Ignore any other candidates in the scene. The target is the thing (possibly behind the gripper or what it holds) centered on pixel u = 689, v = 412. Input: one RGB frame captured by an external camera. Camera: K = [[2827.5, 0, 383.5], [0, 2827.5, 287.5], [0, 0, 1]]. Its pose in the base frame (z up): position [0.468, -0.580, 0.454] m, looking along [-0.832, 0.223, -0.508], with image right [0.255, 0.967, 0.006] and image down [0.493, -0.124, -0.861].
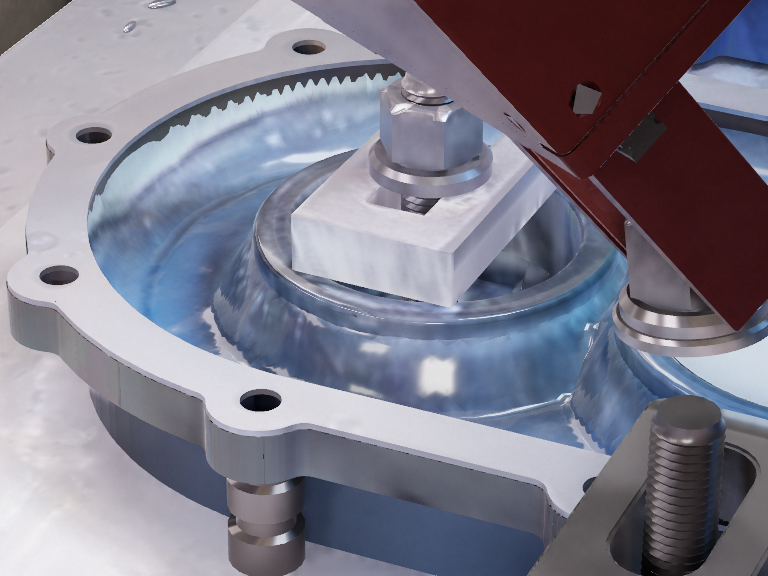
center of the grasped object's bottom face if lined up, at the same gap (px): (695, 318)
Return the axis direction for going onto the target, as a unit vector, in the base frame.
[0.00, 0.00, -1.00]
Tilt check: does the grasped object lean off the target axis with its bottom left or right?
right
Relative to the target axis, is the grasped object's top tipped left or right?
left
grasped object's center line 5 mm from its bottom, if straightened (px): (698, 296)
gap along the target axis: 21.2 mm
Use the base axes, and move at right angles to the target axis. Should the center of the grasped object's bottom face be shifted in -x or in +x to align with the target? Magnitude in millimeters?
-x, 0.1 mm
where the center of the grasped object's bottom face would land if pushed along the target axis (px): (689, 412)
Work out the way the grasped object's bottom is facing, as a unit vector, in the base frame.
[0.12, 0.09, -0.99]
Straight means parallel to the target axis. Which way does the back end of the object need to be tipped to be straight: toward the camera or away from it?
The back end needs to be tipped toward the camera.
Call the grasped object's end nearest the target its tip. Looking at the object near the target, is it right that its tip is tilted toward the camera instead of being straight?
Yes
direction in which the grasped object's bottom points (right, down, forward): [0.11, 0.90, 0.42]
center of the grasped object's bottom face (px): (696, 319)
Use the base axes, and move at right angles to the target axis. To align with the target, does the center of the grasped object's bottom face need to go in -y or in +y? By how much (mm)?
-y, 0.1 mm
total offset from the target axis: 0.2 mm
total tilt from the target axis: 9 degrees
